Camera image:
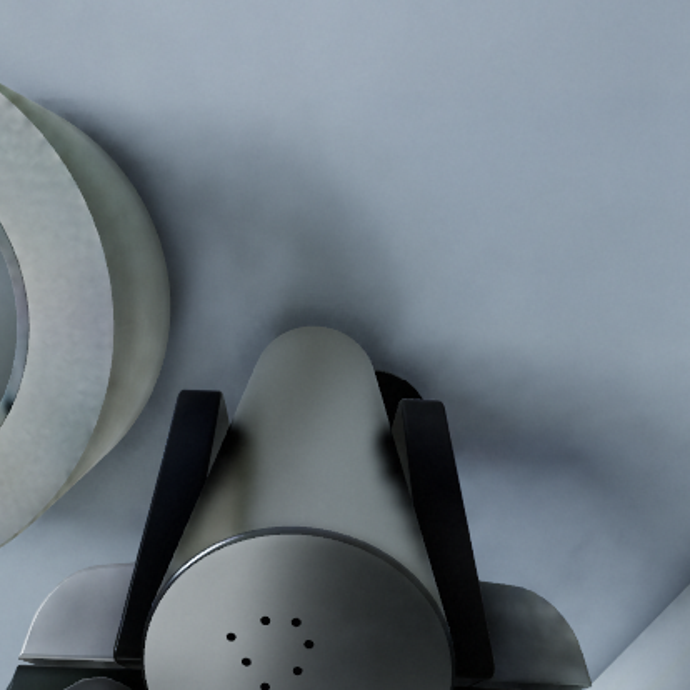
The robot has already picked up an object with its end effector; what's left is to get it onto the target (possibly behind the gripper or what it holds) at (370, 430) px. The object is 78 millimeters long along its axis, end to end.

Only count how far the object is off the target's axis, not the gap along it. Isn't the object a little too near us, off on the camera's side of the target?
Yes
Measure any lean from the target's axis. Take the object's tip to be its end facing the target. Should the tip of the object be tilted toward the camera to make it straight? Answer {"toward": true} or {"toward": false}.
{"toward": false}
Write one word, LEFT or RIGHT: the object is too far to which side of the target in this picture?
LEFT
